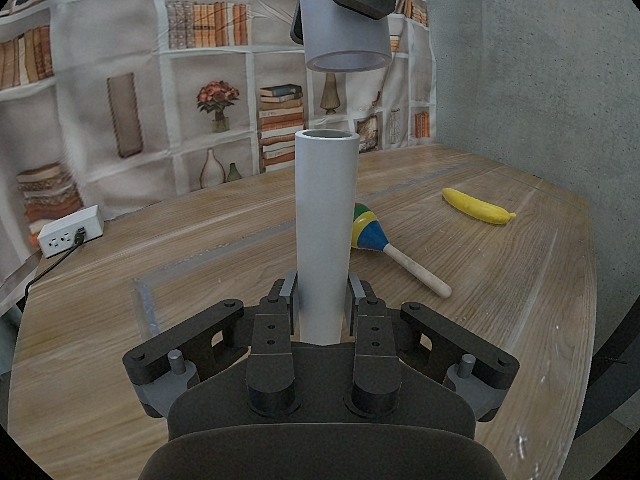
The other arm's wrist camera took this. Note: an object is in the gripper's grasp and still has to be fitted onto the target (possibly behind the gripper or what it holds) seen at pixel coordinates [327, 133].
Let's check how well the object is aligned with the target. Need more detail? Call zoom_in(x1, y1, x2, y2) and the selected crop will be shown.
zoom_in(230, 0, 430, 200)
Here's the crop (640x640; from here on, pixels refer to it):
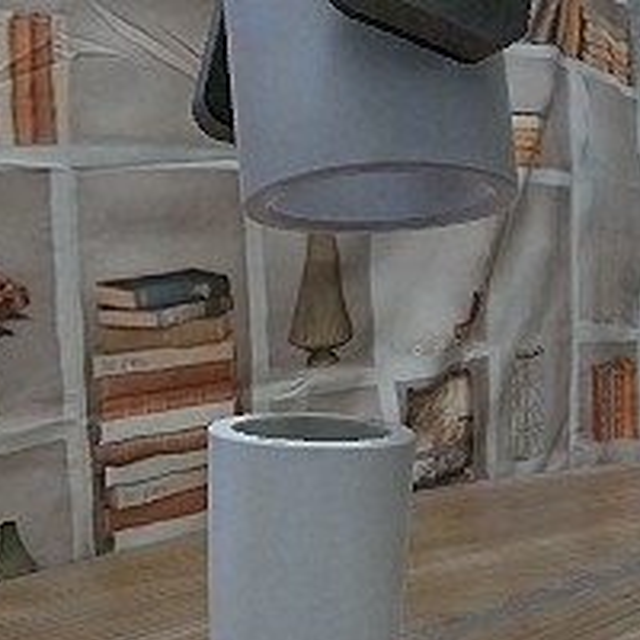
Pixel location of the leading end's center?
[381, 204]
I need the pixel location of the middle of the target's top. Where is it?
[311, 426]
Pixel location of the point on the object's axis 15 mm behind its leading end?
[370, 98]
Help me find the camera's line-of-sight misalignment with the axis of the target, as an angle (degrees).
81 degrees
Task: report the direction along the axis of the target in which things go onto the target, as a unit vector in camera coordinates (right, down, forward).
[-0.01, 0.85, 0.53]
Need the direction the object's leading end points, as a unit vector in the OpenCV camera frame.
[0.08, 0.93, 0.37]
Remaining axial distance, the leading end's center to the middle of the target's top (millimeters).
29.3 mm
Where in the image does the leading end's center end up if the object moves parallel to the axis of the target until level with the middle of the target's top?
[373, 428]
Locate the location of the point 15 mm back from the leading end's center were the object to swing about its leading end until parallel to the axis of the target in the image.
[384, 92]
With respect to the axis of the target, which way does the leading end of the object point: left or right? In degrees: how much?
right, 6 degrees
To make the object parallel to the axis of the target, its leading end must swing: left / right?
left
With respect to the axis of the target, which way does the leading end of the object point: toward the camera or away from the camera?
toward
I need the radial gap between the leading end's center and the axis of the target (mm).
7.9 mm
